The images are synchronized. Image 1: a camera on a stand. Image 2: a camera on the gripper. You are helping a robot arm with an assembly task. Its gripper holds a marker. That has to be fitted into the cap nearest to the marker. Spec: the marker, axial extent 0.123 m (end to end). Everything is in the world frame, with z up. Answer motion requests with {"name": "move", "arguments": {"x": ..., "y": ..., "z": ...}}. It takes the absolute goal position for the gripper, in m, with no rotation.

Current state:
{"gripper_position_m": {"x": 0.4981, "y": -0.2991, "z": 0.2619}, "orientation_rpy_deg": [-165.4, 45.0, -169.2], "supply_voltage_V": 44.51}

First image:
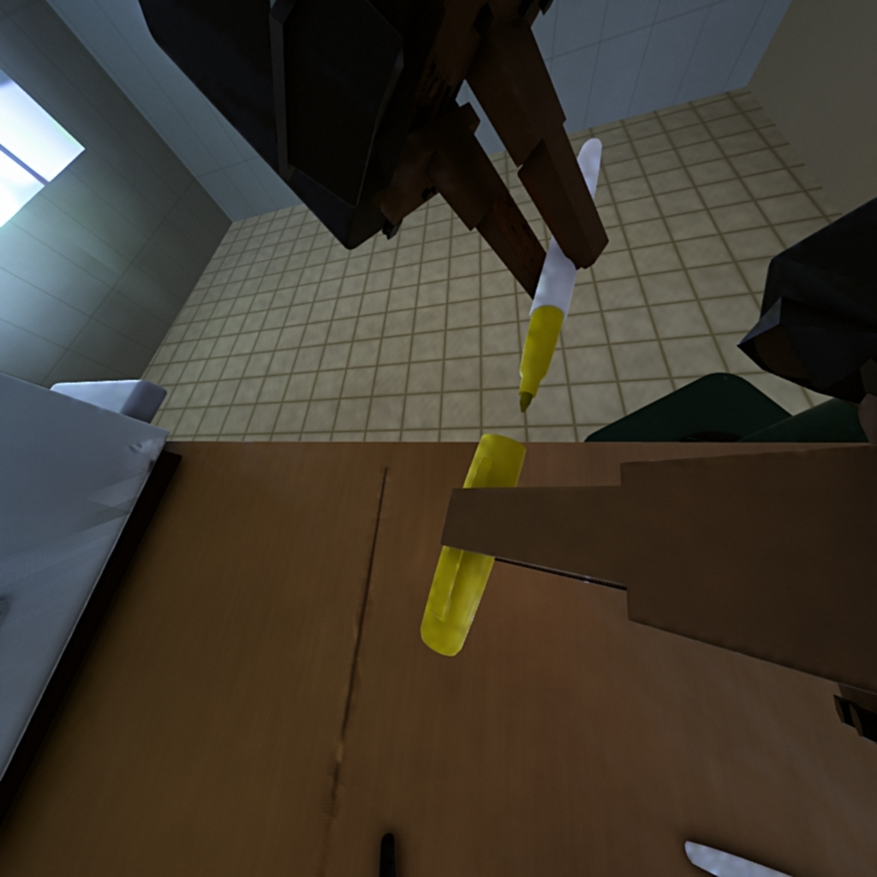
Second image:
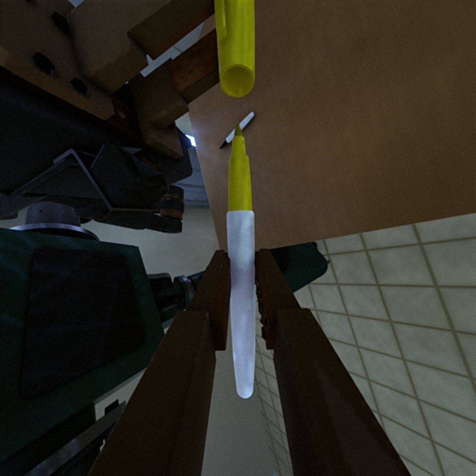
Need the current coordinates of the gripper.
{"x": 0.4981, "y": -0.2991, "z": 0.2619}
